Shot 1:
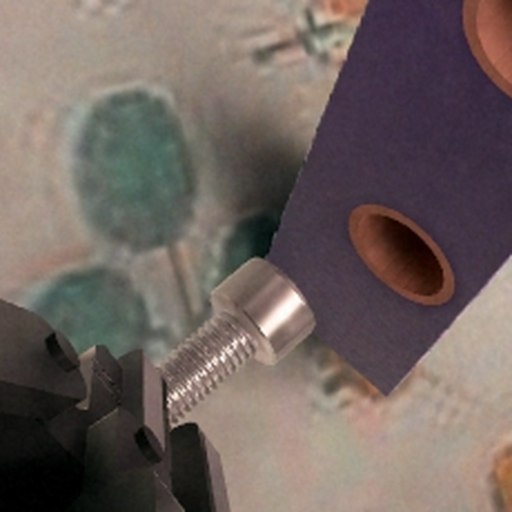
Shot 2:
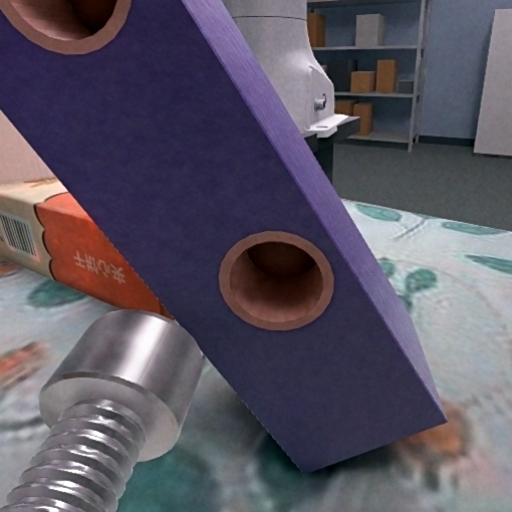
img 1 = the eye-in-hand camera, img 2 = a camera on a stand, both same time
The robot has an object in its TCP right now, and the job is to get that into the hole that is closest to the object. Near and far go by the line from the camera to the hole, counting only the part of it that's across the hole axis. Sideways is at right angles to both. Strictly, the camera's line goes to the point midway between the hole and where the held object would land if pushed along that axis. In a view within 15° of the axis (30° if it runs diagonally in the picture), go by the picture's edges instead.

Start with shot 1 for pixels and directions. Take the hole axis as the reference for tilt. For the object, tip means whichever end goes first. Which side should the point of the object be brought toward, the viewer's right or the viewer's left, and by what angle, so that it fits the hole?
The viewer's left, 4.2°
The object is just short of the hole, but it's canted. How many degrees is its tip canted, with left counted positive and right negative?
-4.2°
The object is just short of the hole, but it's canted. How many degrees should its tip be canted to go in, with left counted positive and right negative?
+4.2°
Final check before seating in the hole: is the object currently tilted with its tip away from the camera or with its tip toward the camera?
It is tilted with its tip 5.6° toward the camera.
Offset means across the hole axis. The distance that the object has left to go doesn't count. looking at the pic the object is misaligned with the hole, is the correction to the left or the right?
to the right
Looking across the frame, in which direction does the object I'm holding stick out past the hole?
To the left.
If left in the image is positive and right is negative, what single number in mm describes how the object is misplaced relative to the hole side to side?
+10.6 mm
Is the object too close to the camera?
Yes.
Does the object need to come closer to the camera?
No.
